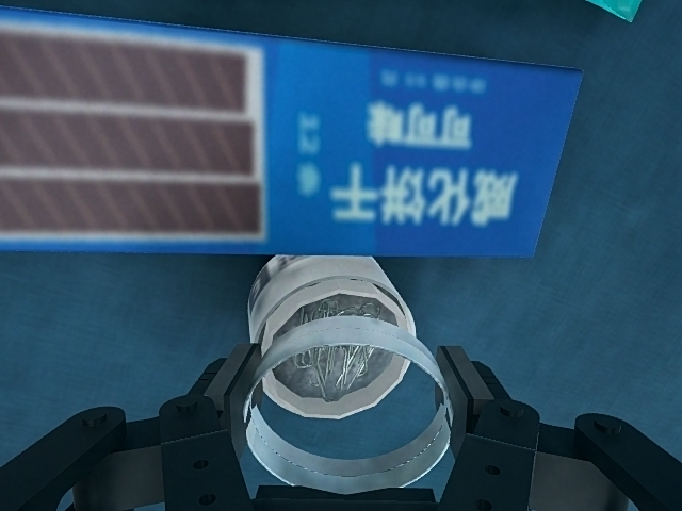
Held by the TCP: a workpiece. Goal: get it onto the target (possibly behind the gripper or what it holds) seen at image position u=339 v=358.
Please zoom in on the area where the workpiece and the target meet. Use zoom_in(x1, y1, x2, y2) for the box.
zoom_in(180, 210, 470, 500)
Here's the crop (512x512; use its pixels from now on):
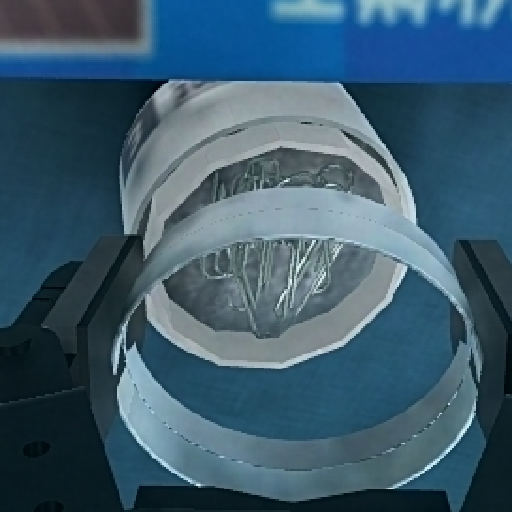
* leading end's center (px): [296, 324]
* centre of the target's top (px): [281, 261]
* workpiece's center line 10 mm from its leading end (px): [296, 369]
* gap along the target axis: 15 mm
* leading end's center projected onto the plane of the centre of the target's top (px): [278, 274]
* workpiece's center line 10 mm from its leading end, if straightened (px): [310, 364]
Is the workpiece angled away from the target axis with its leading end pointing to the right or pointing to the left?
right
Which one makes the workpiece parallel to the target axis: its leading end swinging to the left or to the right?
left
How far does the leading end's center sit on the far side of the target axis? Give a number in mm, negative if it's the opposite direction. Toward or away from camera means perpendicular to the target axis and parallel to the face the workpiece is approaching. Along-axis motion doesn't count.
2
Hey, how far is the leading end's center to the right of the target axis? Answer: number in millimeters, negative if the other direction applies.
-1
